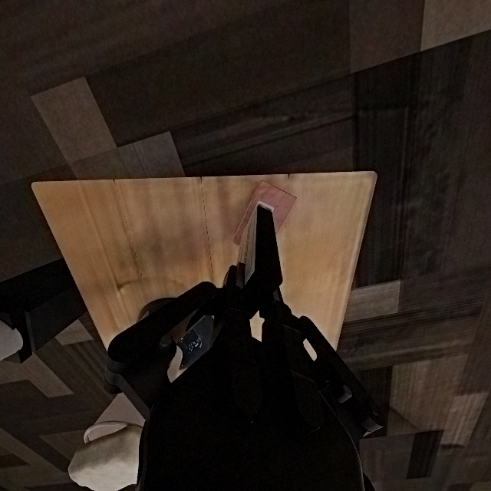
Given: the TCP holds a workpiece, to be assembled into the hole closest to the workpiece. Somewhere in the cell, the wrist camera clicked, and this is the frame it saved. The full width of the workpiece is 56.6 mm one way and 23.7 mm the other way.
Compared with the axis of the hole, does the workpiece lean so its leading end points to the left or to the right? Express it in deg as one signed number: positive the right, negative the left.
4
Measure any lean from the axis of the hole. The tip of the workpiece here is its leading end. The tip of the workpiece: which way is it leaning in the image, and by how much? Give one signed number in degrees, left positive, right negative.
-4°
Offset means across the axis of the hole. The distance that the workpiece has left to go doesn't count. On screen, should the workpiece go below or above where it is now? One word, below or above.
below
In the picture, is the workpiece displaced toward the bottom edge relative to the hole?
No
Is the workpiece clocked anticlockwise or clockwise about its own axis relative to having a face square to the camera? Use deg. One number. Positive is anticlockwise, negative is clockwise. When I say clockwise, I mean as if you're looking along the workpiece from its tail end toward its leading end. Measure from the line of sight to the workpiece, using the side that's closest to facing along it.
-24
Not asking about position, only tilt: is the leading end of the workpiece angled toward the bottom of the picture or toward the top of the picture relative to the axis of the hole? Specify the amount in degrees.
Up, 13°
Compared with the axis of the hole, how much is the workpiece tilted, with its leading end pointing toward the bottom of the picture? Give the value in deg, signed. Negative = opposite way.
-13
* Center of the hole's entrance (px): x=257, y=222
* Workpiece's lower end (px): x=256, y=224
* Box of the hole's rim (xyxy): [243, 203, 272, 240]
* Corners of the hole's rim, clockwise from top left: x=258, y=203, x=272, y=209, x=256, y=240, x=243, y=234
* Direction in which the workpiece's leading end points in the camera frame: [0.08, -0.55, 0.83]
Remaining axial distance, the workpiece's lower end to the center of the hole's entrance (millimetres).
Unclear from nearly end-on: about 4 to 32 mm. A side view would settle it.
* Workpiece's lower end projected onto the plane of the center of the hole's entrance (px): x=255, y=220
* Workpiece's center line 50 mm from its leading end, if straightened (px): x=258, y=233
